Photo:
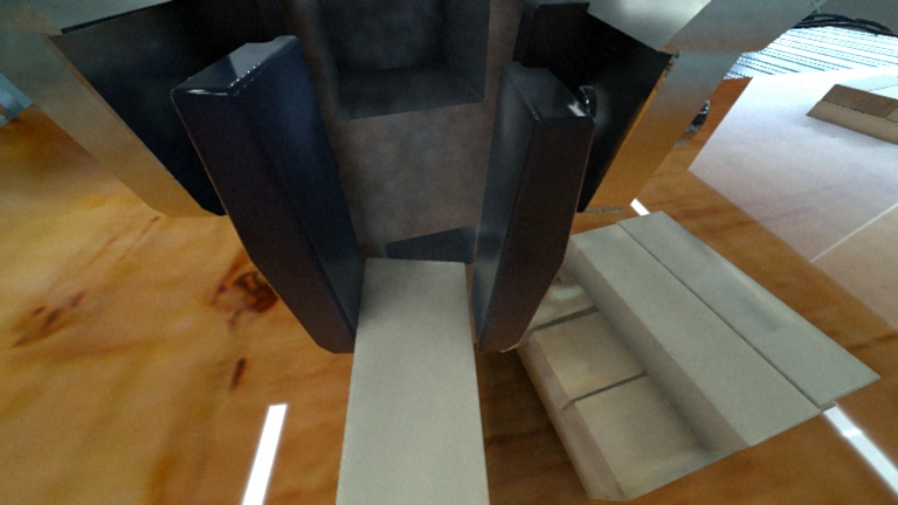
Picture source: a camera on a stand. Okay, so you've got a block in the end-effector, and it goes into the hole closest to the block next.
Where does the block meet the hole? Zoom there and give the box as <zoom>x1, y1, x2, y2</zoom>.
<zoom>160, 105, 560, 505</zoom>
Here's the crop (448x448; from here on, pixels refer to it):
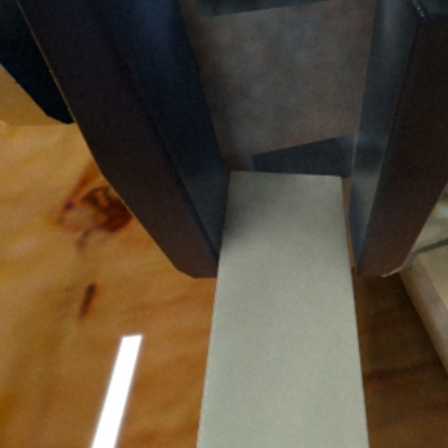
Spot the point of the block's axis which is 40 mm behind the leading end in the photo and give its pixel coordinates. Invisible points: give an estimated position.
(282, 402)
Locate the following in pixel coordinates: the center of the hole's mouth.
(303, 167)
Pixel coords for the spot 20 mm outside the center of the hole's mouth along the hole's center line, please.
(326, 238)
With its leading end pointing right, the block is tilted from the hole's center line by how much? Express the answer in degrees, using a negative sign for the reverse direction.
13
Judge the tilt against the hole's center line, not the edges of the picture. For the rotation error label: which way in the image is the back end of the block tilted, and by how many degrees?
Left, 13°
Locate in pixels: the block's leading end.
(285, 188)
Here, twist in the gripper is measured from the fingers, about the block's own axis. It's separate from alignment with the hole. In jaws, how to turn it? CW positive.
-10°
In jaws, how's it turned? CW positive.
+10°
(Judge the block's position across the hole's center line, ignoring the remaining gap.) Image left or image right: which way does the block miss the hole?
Image left
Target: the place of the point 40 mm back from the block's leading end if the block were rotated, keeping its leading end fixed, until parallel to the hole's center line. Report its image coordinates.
(335, 390)
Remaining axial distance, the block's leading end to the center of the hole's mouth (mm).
4 mm
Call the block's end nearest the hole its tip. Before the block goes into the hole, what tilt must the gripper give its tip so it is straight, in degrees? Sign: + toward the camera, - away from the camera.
-9°
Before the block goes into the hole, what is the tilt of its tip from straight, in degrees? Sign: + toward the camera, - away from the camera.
+9°
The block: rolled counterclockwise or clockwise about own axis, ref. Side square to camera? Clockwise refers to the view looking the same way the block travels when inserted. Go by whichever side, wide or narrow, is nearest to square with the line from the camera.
Clockwise
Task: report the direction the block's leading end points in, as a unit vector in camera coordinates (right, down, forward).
[-0.06, -0.84, 0.53]
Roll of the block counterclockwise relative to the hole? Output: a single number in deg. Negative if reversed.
-11
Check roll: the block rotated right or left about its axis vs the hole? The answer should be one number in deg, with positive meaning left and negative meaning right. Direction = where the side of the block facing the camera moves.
-11
